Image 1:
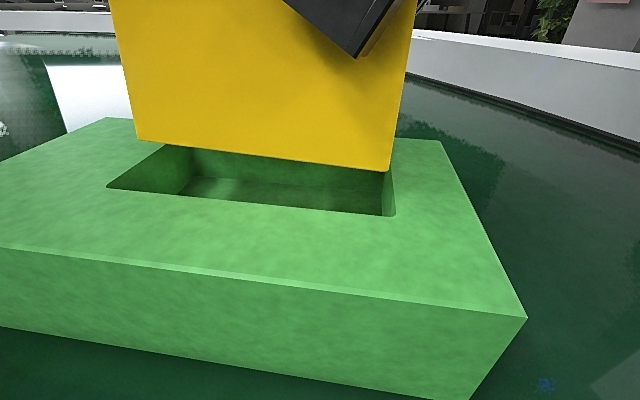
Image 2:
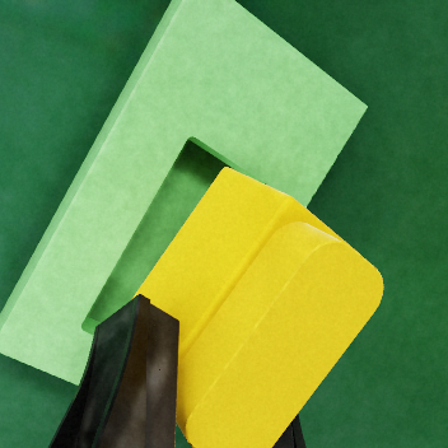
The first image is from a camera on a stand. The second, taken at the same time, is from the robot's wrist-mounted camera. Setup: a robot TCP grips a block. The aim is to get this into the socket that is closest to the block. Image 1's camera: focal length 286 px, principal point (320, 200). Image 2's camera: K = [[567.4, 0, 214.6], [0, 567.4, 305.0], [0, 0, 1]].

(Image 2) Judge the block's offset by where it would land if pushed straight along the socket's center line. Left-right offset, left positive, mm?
-4.8 mm
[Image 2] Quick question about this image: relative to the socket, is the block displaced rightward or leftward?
It's displaced rightward.
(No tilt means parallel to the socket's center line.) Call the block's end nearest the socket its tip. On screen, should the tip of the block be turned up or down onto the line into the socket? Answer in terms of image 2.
down
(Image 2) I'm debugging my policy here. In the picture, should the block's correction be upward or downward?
Upward
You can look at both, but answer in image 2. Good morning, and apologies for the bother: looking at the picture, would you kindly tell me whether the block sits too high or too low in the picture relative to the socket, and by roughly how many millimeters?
Too low, by 4.5 mm
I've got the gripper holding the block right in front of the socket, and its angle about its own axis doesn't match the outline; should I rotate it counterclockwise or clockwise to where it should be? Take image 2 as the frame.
Rotate it 5° counterclockwise.
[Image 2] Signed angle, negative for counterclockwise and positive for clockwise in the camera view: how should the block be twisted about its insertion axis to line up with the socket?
-5°
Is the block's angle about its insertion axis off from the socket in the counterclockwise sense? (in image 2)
No.
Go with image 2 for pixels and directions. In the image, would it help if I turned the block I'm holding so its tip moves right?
Yes
